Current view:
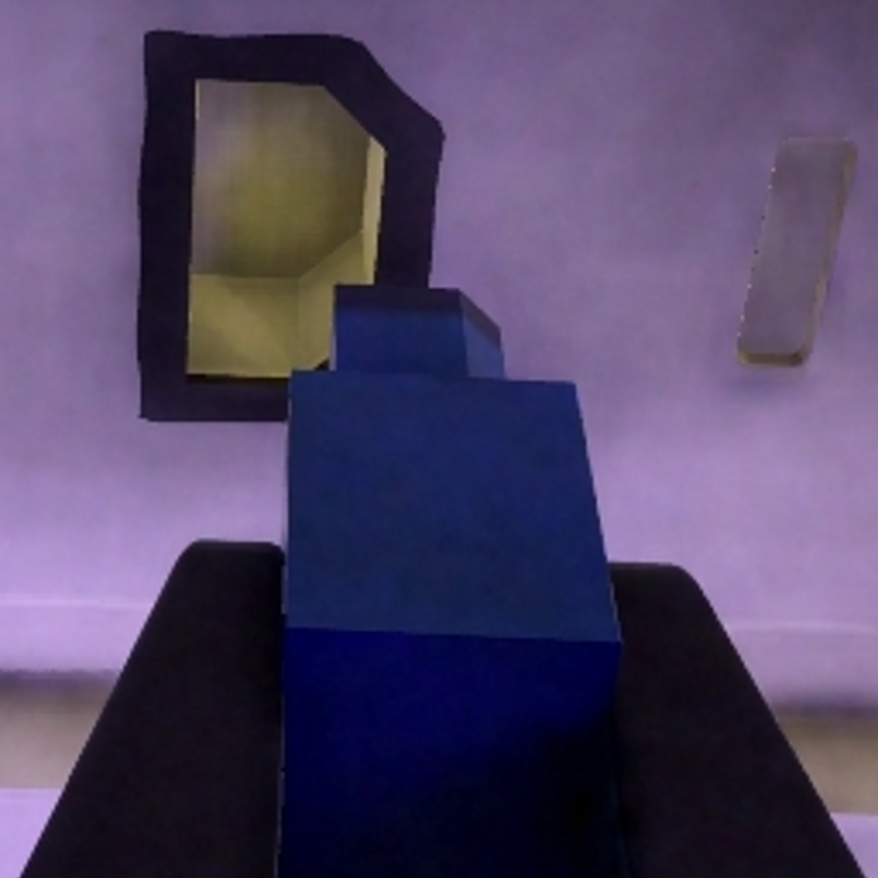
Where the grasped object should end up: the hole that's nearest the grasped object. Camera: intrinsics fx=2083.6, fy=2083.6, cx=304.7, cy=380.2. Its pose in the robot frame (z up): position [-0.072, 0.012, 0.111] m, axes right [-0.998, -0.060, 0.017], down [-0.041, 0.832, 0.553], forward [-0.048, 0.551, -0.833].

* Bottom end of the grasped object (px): (405, 428)
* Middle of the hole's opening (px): (285, 242)
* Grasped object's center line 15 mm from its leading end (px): (416, 634)
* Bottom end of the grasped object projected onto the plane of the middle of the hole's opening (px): (391, 292)
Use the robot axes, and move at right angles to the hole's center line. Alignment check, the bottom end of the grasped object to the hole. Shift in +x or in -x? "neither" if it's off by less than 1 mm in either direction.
+x
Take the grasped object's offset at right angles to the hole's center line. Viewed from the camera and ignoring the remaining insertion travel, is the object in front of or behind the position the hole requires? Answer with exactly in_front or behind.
behind
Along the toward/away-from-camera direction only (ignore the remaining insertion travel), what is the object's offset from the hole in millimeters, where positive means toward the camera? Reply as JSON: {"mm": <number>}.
{"mm": -3.5}
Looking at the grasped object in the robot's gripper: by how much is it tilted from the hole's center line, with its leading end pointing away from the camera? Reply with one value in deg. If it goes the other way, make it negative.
-1
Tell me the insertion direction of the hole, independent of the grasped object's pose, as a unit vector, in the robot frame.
[0.00, 0.00, -1.00]
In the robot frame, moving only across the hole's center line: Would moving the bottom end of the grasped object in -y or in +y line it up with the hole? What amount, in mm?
2.8 mm -y
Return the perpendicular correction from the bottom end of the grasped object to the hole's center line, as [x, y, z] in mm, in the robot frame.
[5.9, -2.8, 0.0]
